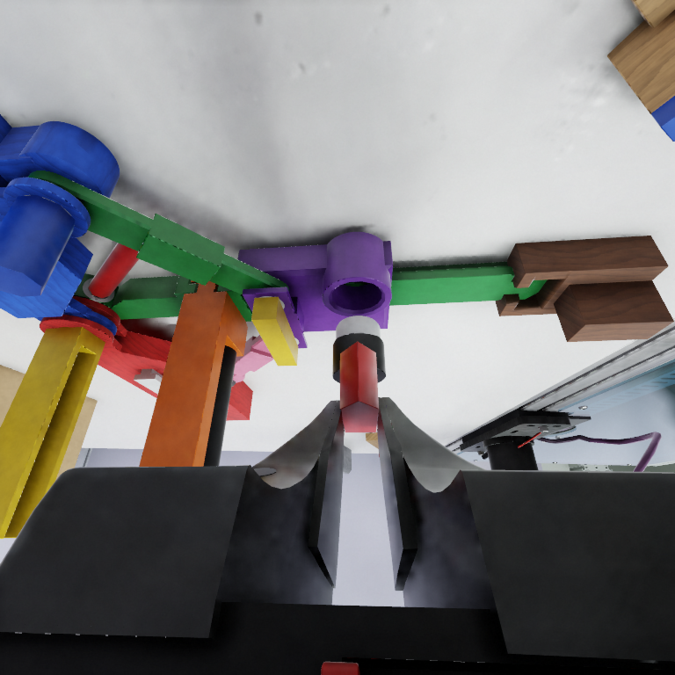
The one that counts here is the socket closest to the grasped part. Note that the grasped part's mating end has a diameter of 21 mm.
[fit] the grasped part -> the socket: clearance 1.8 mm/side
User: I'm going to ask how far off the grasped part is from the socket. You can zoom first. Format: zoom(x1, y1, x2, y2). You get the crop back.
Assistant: zoom(210, 260, 450, 500)
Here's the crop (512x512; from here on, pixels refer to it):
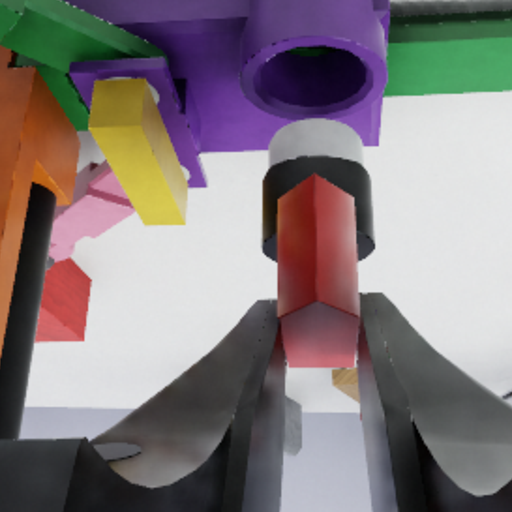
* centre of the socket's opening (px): (313, 83)
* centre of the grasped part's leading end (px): (315, 139)
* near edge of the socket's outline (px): (312, 47)
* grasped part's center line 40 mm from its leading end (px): (319, 312)
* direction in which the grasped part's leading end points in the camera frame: [0.01, -0.88, 0.47]
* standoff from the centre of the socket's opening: 13.0 mm
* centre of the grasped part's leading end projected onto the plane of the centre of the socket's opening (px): (314, 91)
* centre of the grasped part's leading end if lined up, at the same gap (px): (314, 131)

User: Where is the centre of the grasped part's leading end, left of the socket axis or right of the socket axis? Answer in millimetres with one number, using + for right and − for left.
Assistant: +0.1

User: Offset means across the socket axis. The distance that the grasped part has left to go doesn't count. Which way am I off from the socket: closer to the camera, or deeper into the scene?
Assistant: Deeper into the scene.

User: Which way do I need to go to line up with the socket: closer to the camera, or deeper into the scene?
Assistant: Closer to the camera.
